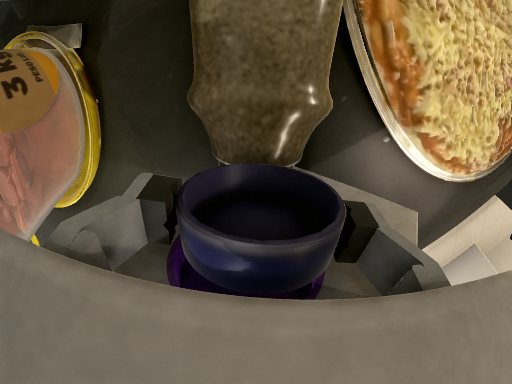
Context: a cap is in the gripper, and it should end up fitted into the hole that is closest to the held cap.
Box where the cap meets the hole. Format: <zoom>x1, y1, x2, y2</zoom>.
<zoom>120, 124, 380, 384</zoom>
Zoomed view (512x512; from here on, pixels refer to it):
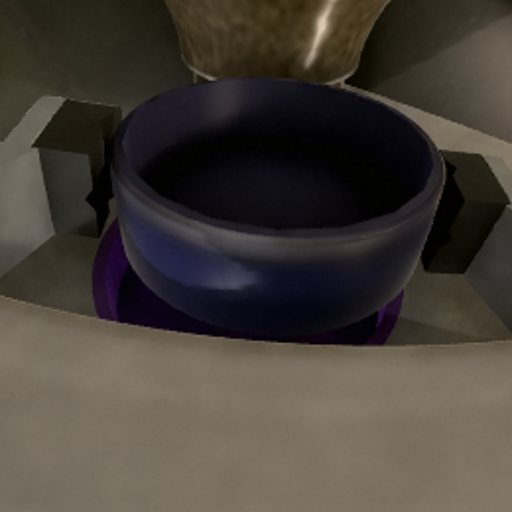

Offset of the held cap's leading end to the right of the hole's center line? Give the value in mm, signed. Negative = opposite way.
4

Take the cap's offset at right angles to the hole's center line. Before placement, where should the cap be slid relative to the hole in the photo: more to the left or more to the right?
It should be slid more to the left.

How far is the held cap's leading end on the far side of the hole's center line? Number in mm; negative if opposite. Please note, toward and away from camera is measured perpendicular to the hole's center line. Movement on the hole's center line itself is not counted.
-1

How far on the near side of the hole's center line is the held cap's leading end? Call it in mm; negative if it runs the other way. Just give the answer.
1

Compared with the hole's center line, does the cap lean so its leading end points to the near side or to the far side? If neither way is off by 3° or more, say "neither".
Near side

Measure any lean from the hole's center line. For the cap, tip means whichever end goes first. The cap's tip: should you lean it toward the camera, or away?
away

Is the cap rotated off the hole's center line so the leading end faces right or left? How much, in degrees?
Left, 1°
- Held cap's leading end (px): (271,224)
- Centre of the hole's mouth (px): (248,258)
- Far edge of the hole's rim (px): (253,171)
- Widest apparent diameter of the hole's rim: 285 px
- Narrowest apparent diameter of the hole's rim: 218 px
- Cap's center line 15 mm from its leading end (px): (277,157)
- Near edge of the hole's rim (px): (240,390)
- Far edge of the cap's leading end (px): (271,154)
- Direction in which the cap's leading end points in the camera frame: [-0.06, 0.89, 0.45]
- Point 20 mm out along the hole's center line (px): (249,186)
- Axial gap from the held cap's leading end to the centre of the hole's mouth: 11 mm
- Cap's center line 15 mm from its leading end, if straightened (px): (275,162)
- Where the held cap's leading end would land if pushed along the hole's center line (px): (269,262)
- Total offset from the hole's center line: 5 mm
